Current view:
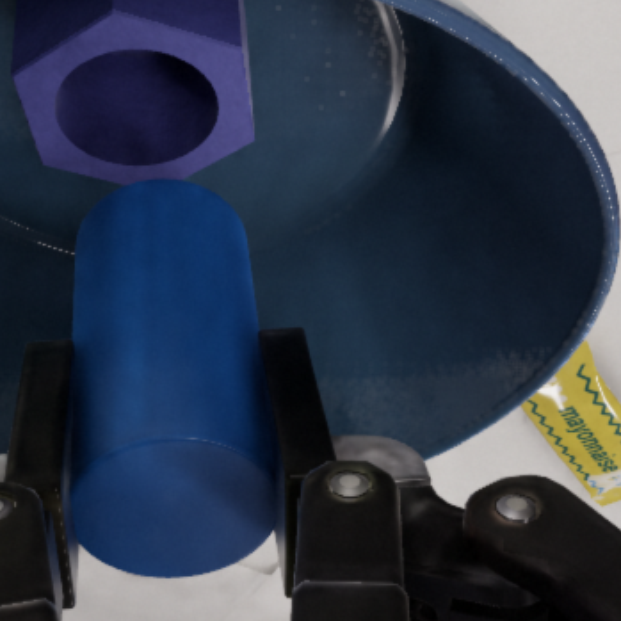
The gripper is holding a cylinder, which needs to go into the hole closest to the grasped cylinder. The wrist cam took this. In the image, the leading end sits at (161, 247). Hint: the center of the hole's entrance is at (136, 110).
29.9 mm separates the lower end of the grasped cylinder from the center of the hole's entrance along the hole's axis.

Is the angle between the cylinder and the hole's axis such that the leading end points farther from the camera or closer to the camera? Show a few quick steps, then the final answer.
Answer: If it were straight, the cylinder would be seen about 52° from end-on
It's seen about 38° from end-on
Its rear end leans 52 - 38 = 14° closer to the camera, so its leading end points farther from the camera
Answer: farther
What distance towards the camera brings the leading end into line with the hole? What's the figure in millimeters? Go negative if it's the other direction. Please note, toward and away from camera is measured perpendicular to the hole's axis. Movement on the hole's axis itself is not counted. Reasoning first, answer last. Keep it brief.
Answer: Leading end at (161, 247), hole at (136, 110)
Gap along the axis ≈ 29.9 mm
Pushed straight in, it lands at (159, 123)
Its miss has a component of 12.7 px farther from the camera
Scale that way ≈ 3.77 px/mm
Offset = 12.7 / 3.77 = 3.4 mm
Answer: 3.4
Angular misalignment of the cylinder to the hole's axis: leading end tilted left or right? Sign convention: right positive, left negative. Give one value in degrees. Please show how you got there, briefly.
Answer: Leading end at (161, 247)
50 mm back along its center line: (172, 460)
If it were straight, that would be at (165, 508)
The difference has a component of 6.3 px right
At about 6.8 px/mm, that's 6.3 / 6.8 = 0.9 mm
Its rear end leans asin(0.9 / 50) = 1° that way, so its leading end points left
Answer: -1
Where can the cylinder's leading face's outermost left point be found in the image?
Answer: (75, 249)
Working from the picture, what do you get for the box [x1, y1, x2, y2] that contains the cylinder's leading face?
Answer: [76, 177, 247, 312]
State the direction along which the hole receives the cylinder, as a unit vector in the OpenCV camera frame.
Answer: [-0.03, -0.81, 0.59]
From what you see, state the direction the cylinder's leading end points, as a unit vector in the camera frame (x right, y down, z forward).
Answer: [-0.06, -0.64, 0.77]
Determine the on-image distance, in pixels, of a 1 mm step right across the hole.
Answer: 5.4
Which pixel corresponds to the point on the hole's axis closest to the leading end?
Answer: (136, 235)
